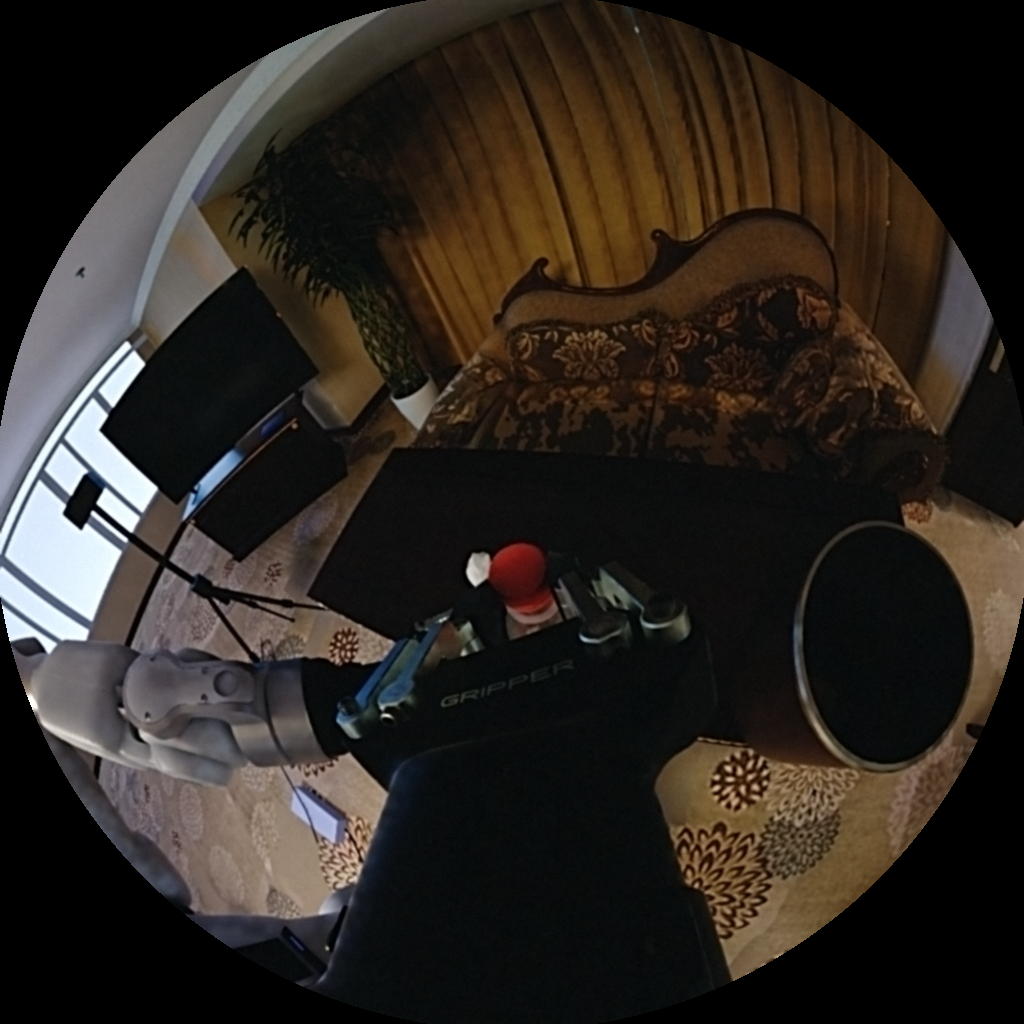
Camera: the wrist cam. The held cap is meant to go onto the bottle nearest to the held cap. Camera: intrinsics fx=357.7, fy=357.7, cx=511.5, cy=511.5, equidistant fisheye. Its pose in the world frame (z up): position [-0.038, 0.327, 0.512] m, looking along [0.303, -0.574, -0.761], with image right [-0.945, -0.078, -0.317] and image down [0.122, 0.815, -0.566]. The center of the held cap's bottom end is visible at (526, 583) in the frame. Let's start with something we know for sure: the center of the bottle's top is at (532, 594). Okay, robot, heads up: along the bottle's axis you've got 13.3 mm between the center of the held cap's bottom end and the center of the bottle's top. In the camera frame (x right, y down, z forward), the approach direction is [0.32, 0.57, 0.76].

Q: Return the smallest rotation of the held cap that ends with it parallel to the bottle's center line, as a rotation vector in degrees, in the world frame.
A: [3, 2, 0]

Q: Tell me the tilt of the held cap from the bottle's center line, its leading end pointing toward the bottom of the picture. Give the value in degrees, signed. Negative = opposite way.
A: -3

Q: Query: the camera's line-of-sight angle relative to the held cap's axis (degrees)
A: 26°

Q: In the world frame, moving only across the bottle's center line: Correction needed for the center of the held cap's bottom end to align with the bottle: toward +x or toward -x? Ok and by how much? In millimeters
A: +x, 0.3 mm

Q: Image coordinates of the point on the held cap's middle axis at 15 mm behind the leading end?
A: (518, 572)

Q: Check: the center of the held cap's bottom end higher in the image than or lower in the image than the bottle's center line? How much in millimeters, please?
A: higher, 0.4 mm

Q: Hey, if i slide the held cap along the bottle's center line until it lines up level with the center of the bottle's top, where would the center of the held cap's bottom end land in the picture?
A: (533, 593)

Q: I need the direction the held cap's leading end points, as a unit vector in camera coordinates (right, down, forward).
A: [0.29, 0.53, 0.80]

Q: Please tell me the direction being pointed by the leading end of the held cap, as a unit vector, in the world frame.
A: [0.03, -0.05, -1.00]
